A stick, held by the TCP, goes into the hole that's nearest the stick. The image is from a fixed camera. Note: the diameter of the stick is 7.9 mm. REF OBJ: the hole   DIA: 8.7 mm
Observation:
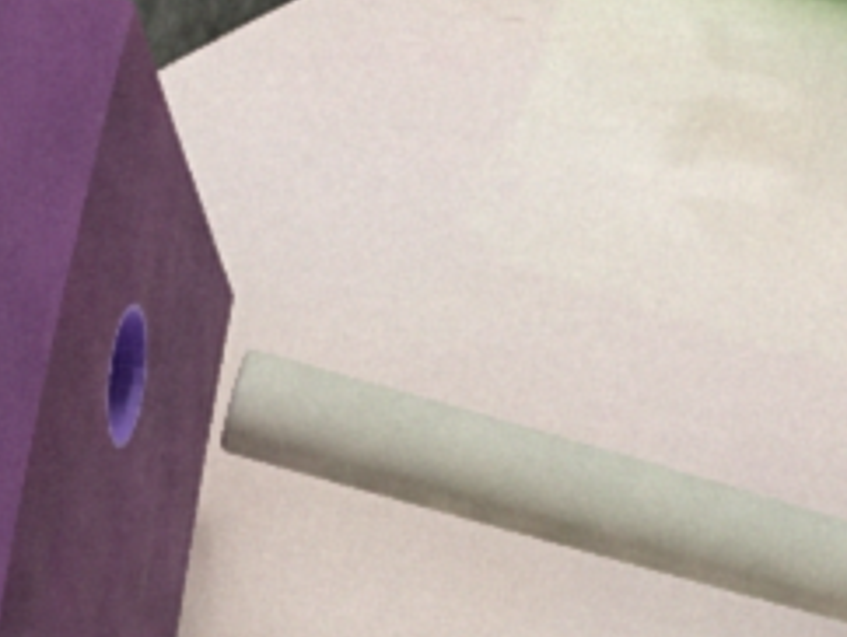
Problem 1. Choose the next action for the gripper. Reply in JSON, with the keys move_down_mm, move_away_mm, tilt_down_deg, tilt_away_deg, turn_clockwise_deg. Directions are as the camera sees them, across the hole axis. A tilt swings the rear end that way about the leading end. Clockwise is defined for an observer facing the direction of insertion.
{"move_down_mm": -0.8, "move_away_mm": -11.5, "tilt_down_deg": -9, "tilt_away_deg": -7, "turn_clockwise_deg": 0}
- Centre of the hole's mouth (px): (127, 375)
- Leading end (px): (232, 398)
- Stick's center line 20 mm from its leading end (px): (491, 471)
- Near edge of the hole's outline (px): (109, 373)
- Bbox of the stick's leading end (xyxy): [218, 347, 247, 450]
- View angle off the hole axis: 75°
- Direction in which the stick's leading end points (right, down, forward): [-0.96, -0.27, -0.11]
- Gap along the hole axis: 5 mm
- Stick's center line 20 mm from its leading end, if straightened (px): (502, 429)
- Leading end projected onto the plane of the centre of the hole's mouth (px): (165, 391)
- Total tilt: 12°
